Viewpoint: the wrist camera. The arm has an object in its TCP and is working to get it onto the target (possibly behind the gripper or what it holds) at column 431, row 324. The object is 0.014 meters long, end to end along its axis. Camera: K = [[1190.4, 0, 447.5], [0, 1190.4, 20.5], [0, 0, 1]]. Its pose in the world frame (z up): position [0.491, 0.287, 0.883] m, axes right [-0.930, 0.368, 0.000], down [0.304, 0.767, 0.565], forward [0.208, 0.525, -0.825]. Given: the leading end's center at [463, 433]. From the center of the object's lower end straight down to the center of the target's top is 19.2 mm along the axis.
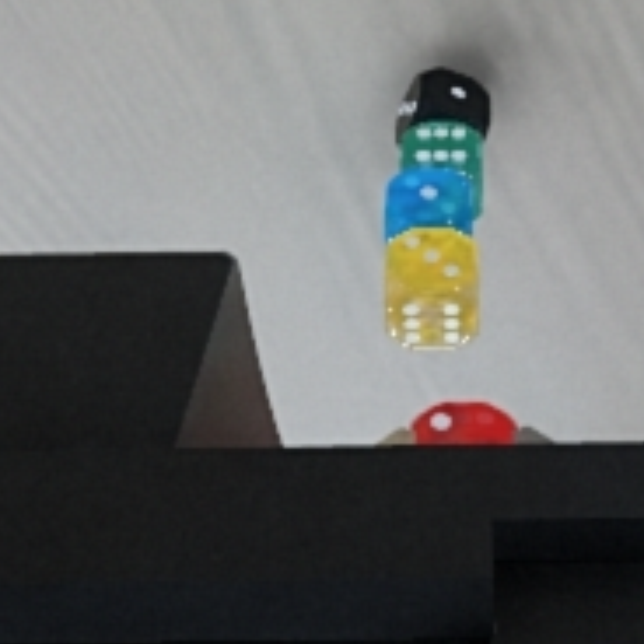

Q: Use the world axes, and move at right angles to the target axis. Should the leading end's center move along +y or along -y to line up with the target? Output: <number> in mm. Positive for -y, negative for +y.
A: 1.4
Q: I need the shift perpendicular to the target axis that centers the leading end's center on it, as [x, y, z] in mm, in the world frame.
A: [4.2, -1.4, 0.0]
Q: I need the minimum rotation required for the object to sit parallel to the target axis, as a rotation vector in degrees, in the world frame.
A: [-4, 2, 0]
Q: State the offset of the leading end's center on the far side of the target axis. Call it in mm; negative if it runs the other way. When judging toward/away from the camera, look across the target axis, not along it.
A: -0.2
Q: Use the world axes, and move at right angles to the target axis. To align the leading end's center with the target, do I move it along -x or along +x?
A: +x
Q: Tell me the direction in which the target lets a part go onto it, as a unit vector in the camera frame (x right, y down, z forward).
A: [0.00, -0.56, 0.83]
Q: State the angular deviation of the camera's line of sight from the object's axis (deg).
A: 49 degrees
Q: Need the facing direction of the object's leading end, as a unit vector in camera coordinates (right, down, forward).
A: [-0.01, -0.50, 0.86]
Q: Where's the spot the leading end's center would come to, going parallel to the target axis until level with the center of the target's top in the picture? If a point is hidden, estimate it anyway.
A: [461, 323]
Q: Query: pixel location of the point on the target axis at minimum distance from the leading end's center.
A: [430, 434]
